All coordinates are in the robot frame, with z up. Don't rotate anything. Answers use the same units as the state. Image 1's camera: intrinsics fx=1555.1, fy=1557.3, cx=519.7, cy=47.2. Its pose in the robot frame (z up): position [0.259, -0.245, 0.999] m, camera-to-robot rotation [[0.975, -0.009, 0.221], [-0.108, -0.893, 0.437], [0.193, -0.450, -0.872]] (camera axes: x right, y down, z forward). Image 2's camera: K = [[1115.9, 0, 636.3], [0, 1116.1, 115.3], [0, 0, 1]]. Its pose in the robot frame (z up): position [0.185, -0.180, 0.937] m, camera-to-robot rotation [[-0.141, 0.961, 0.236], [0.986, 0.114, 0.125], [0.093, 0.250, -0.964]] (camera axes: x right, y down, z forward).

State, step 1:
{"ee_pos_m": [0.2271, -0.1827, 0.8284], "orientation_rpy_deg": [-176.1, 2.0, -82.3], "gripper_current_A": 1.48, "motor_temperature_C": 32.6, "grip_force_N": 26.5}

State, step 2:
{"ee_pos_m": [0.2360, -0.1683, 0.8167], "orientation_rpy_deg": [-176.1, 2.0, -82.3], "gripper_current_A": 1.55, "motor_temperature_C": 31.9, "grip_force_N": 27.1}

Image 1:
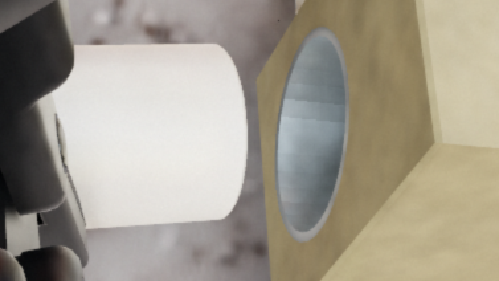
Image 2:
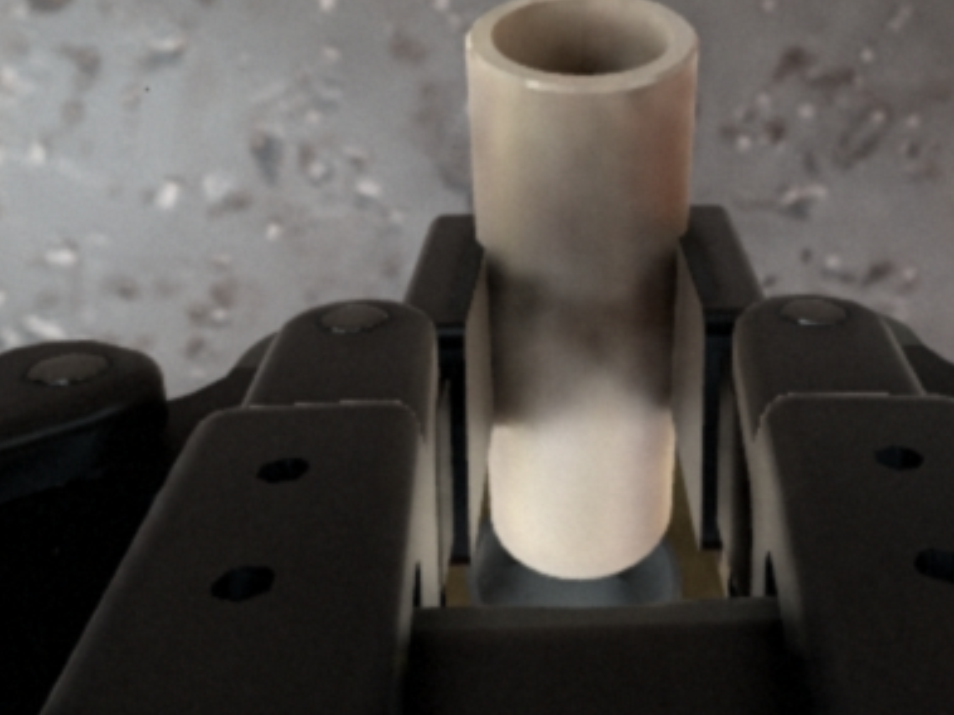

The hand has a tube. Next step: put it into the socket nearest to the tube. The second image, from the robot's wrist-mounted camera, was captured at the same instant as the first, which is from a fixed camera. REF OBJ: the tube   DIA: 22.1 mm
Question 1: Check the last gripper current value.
1.55 A

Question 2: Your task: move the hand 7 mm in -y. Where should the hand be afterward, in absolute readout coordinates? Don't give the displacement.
[0.2360, -0.1753, 0.8167]
